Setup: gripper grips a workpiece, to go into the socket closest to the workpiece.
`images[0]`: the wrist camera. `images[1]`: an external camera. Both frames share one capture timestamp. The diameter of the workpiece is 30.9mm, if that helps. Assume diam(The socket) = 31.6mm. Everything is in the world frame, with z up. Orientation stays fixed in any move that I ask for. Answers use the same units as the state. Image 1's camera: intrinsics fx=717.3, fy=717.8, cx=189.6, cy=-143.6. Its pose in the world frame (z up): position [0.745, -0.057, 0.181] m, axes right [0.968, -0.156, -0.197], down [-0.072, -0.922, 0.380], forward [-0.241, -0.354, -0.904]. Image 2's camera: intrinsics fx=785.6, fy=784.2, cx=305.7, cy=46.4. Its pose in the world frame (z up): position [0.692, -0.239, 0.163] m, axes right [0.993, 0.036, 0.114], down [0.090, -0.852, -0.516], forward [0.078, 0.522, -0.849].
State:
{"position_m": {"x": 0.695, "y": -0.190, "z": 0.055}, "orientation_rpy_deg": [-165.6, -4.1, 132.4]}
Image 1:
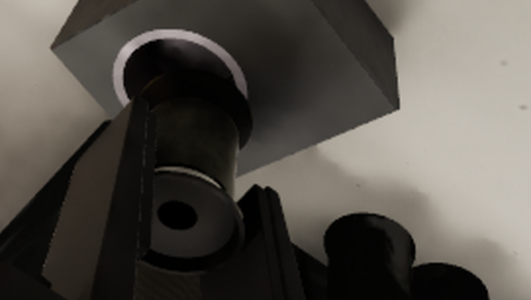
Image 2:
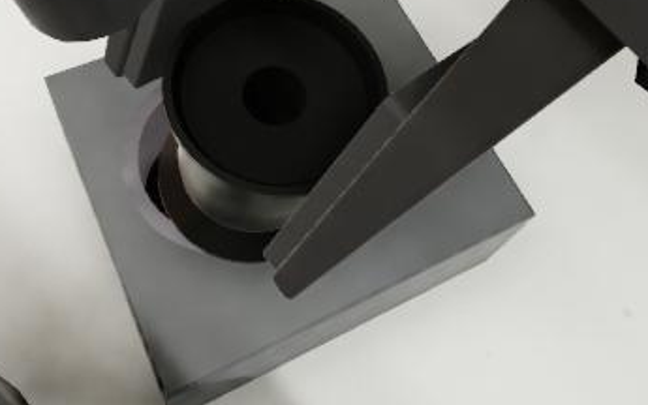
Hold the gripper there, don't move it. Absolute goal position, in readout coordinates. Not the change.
{"x": 0.695, "y": -0.190, "z": 0.055}

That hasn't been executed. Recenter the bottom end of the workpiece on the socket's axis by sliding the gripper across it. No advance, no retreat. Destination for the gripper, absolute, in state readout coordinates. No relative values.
{"x": 0.691, "y": -0.184, "z": 0.055}
